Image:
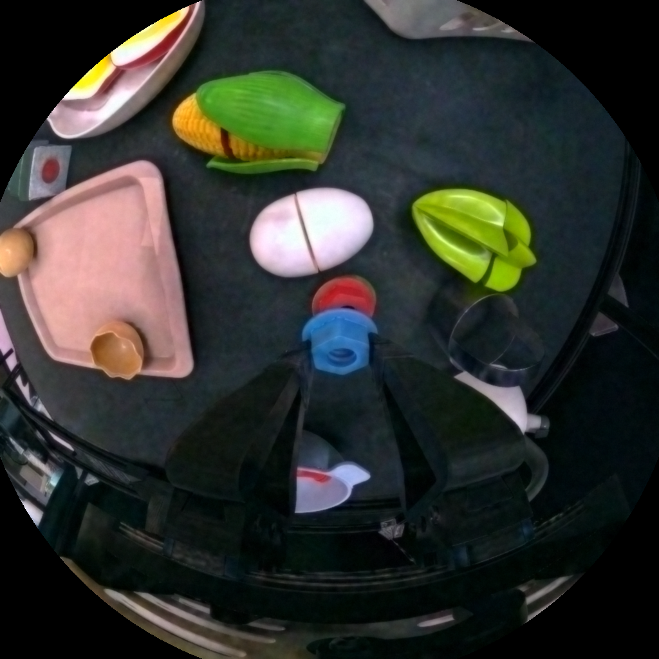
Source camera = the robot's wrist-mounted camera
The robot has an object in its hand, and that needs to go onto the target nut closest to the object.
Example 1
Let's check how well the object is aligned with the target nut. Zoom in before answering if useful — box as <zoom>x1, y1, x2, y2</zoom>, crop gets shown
<zoom>300, 260, 410, 370</zoom>
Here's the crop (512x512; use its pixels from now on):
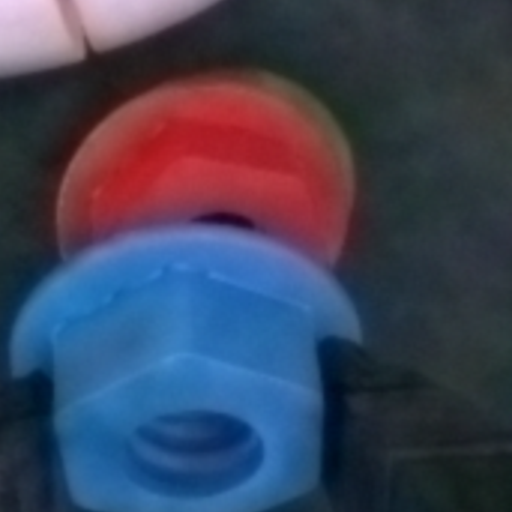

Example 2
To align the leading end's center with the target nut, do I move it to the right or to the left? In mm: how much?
right, 5.3 mm

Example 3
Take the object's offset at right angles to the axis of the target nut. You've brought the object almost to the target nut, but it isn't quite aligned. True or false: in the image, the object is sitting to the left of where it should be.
True

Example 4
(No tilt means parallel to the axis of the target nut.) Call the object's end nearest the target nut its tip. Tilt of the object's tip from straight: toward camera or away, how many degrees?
Toward, 13.7°

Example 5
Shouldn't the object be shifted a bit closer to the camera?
Yes

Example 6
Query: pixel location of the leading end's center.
(185, 350)

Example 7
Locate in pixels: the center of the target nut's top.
(219, 268)

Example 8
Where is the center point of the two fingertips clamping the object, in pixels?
(188, 386)

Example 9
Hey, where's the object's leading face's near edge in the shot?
(146, 221)

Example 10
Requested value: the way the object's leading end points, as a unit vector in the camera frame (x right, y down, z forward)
[-0.02, -0.72, 0.70]

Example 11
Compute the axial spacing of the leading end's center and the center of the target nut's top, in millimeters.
12.4 mm

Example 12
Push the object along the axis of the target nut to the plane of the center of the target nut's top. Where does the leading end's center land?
(173, 288)

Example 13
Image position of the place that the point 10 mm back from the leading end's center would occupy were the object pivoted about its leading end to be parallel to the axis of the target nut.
(196, 409)

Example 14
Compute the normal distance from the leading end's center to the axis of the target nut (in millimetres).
5.4 mm
